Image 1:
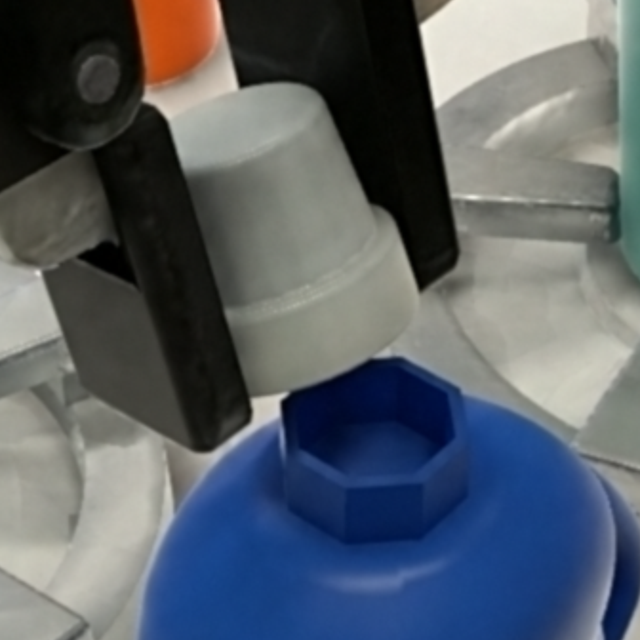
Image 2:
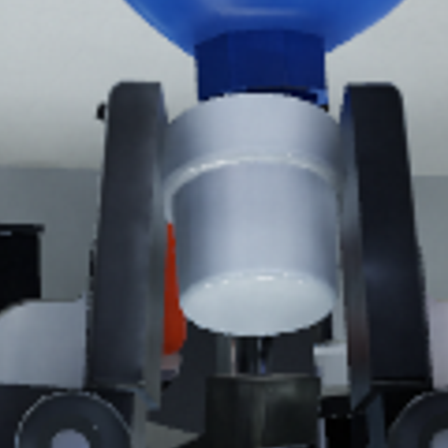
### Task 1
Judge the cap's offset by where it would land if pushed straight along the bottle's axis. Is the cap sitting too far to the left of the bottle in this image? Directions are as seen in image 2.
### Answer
Yes
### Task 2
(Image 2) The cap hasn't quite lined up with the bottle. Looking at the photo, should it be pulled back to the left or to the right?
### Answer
It should be pulled back to the right.
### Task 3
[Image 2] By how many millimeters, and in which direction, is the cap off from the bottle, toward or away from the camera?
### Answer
8.3 mm toward the camera
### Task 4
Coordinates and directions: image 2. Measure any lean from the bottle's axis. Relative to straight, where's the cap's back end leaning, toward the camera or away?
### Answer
It's leaning toward the camera.
